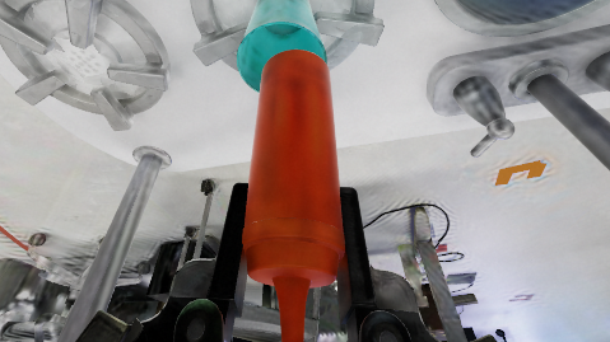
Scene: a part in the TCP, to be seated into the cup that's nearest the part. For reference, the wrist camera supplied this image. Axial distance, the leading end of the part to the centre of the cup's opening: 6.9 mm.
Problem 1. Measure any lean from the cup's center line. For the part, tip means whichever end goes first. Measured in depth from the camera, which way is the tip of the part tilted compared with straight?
Toward the camera
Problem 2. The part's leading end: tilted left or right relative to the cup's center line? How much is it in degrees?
Right, 2 deg
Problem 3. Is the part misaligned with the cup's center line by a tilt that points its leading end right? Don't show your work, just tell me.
Yes
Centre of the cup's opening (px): (281, 64)
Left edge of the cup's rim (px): (238, 64)
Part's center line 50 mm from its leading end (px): (294, 155)
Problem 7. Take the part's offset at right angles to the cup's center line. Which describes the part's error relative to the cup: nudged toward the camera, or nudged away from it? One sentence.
It's nudged away from the camera.
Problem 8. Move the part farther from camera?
No
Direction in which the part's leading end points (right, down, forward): [0.05, -0.72, 0.69]
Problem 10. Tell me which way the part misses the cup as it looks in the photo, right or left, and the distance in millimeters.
Right, 7.6 millimeters
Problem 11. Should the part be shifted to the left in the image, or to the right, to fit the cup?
It should be shifted to the left.
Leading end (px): (295, 76)
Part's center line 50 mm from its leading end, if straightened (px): (297, 150)
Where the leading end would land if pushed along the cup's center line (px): (295, 68)
